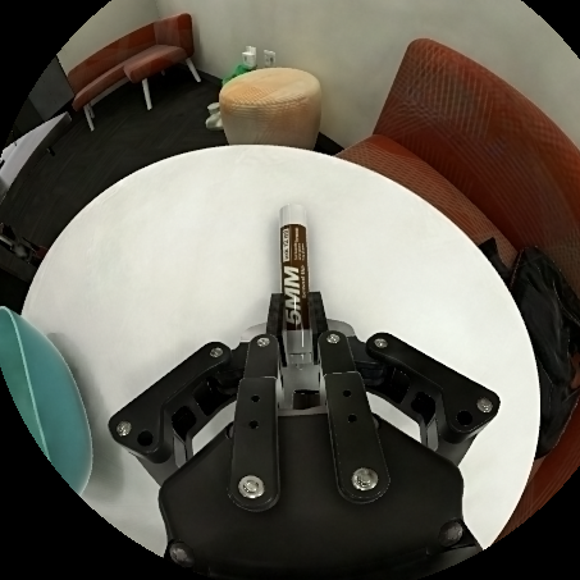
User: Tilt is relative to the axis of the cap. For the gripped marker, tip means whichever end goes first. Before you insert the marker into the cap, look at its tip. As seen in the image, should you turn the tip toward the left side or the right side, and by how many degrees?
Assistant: The left side, 6 degrees

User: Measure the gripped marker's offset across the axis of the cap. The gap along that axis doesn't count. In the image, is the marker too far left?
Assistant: Yes
